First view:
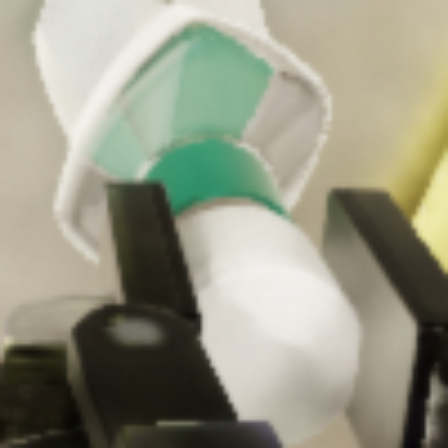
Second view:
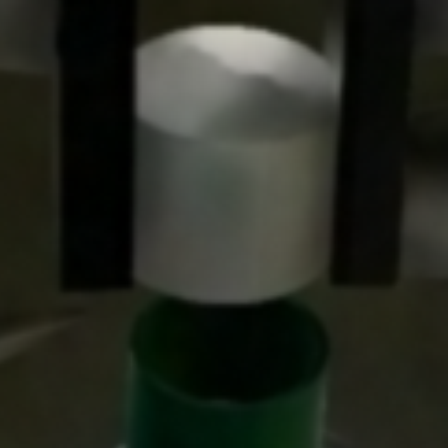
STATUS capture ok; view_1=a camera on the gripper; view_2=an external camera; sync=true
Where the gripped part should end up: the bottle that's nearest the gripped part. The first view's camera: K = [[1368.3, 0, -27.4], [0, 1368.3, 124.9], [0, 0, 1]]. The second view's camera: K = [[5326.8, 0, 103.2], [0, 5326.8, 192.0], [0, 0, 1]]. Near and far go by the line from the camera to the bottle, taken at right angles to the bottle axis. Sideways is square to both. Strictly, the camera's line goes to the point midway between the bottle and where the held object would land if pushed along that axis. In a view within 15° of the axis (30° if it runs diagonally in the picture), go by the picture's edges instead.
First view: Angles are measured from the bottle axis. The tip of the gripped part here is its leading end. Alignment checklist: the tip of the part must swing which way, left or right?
right

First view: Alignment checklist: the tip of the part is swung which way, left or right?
left

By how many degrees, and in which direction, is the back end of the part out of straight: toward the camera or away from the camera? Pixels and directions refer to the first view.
6°, toward the camera

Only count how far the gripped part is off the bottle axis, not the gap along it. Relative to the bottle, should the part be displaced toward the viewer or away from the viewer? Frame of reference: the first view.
Away from the viewer

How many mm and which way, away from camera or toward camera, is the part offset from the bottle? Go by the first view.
2.3 mm toward the camera.
